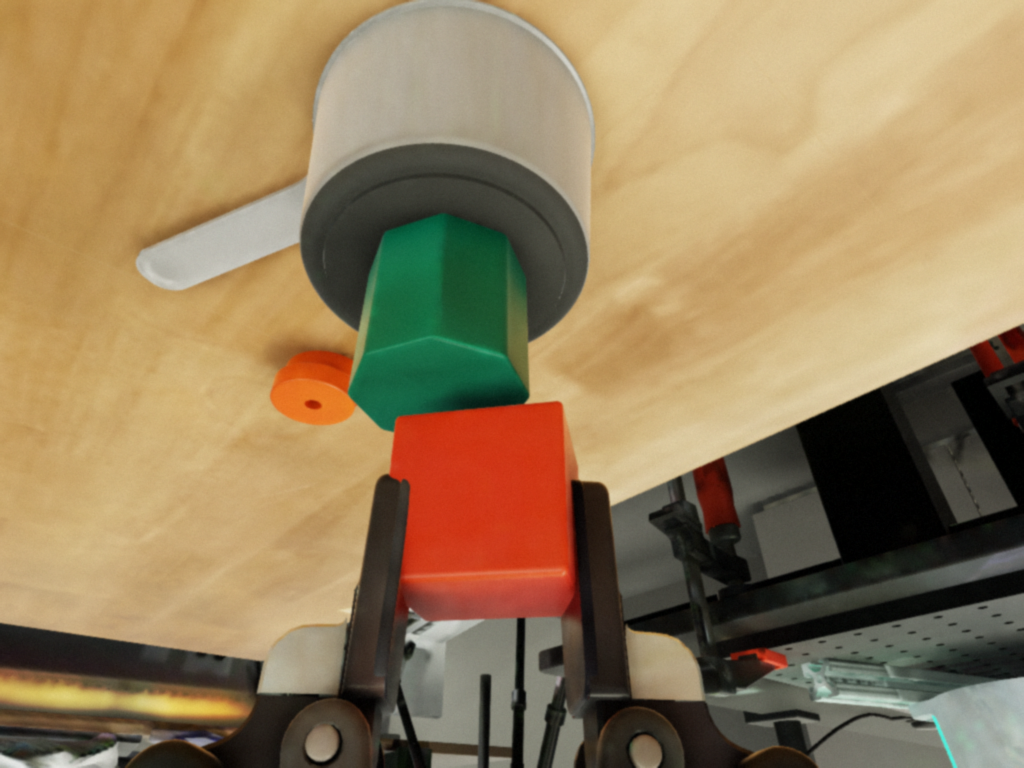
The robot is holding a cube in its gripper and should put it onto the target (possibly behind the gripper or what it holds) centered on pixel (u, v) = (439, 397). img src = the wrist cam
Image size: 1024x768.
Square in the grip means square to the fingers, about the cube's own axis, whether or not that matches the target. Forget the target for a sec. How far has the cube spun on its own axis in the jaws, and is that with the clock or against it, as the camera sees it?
15 degrees against the clock
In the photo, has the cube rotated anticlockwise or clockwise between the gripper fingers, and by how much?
It has rotated 15° anticlockwise between the fingers.
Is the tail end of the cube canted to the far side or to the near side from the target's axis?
far side
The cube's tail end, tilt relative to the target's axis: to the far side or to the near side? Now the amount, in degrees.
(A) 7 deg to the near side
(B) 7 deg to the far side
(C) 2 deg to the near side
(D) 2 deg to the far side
D
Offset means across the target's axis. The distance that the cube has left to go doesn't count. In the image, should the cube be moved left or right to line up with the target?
Left
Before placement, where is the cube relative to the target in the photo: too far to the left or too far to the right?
It's too far to the right.
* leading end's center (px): (492, 440)
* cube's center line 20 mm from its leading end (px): (489, 532)
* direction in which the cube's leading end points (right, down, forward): [0.01, -0.83, 0.56]
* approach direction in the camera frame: [-0.01, -0.81, 0.59]
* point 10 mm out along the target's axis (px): (436, 436)
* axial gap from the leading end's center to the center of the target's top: 10.8 mm
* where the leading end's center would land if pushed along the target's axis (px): (492, 398)
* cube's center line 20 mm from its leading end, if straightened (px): (491, 530)
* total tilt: 2 deg
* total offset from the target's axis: 11.8 mm
